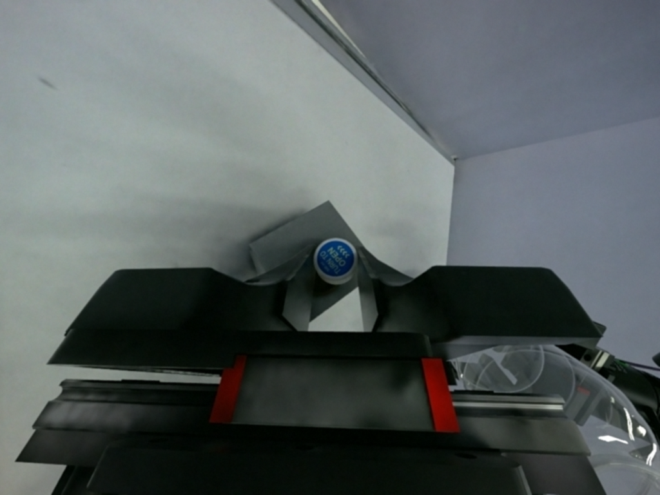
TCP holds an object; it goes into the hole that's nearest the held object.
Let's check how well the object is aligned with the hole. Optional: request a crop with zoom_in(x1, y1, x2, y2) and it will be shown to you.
zoom_in(280, 220, 400, 340)
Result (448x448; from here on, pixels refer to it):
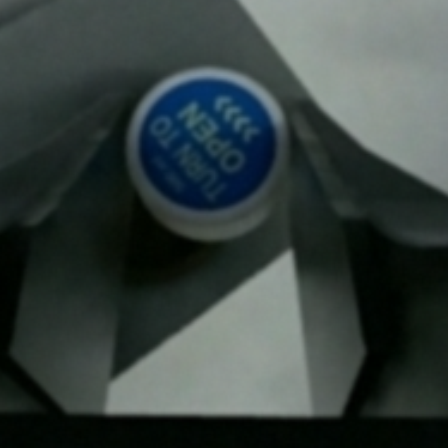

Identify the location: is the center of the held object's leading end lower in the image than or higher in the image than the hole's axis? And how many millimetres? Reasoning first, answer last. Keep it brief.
Leading end at (210, 164), hole at (146, 191)
Gap along the axis ≈ 18.6 mm
Pushed straight in, it lands at (198, 184)
Its miss has a component of 8.3 px toward the top of the picture
Scale that way ≈ 4.44 px/mm
Offset = 8.3 / 4.44 = 1.9 mm
Answer: 1.9 mm higher

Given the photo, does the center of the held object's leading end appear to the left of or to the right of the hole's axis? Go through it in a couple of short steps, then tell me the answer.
Leading end at (210, 164), hole at (146, 191)
Gap along the axis ≈ 18.6 mm
Pushed straight in, it lands at (198, 184)
Its miss has a component of 51.9 px right
Scale that way ≈ 4.5 px/mm
Offset = 51.9 / 4.5 = 11.5 mm
Answer: Right

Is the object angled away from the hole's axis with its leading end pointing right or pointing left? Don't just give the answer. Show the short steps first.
Leading end at (210, 164)
10 mm back along its center line: (208, 151)
If it were straight, that would be at (218, 151)
The difference has a component of 10.1 px left
At about 5.31 px/mm, that's 10.1 / 5.31 = 1.9 mm
Its tail end leans asin(1.9 / 10) = 11° that way, so its leading end points right
Answer: Right

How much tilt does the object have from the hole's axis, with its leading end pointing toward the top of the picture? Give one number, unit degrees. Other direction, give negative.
-1
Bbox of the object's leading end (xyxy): [135, 93, 287, 240]
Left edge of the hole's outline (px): (69, 189)
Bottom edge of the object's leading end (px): (211, 241)
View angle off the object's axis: 15 degrees
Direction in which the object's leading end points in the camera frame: [0.07, 0.33, 0.94]
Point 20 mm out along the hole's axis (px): (153, 170)
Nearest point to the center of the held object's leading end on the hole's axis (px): (152, 172)
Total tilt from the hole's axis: 11 degrees
